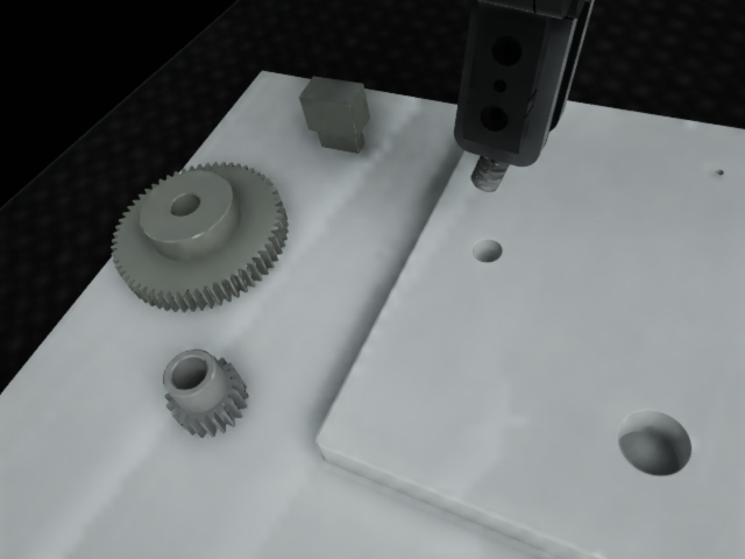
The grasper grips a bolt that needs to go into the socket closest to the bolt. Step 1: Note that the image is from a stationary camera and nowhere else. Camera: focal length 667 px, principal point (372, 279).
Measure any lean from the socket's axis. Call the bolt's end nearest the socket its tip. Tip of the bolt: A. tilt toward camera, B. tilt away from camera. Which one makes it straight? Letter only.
B
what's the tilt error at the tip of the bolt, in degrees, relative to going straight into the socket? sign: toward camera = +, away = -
+7°
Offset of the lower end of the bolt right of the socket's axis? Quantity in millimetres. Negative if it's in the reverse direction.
-0.5
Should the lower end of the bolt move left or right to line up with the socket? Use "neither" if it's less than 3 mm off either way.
neither
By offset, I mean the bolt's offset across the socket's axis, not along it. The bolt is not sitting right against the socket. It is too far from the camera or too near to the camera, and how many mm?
Too far from the camera, by 2.5 mm.
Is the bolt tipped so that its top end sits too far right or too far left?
right
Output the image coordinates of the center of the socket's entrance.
(487, 250)
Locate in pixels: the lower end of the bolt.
(483, 182)
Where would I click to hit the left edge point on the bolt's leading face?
(469, 178)
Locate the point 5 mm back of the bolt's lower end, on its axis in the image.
(490, 169)
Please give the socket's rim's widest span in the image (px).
29
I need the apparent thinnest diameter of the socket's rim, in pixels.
23
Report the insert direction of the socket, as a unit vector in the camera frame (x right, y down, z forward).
[0.15, 0.58, 0.80]
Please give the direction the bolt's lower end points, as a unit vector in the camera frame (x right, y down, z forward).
[-0.24, 0.64, 0.73]
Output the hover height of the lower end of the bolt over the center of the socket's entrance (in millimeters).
27.5
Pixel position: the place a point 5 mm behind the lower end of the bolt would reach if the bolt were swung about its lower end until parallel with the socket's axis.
(483, 169)
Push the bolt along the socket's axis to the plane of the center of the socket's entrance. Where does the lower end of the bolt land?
(485, 244)
